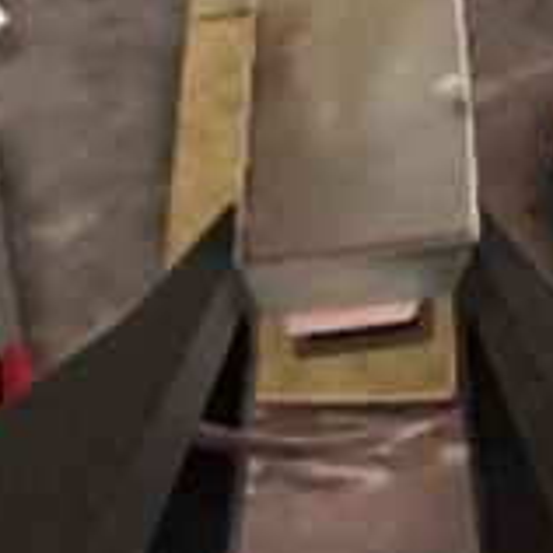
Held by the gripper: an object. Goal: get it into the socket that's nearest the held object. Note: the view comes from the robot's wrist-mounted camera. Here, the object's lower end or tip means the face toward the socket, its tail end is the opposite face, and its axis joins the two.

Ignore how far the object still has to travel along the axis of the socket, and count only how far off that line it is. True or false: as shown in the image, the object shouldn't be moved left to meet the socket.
True
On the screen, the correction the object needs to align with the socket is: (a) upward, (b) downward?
(a) upward
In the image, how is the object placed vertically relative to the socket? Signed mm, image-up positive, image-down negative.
-3 mm
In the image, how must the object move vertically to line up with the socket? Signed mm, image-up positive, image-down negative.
+3 mm
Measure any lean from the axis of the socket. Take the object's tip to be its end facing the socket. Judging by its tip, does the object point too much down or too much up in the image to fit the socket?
down
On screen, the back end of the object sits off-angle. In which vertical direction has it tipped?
Up
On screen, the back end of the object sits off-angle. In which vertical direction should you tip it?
Down
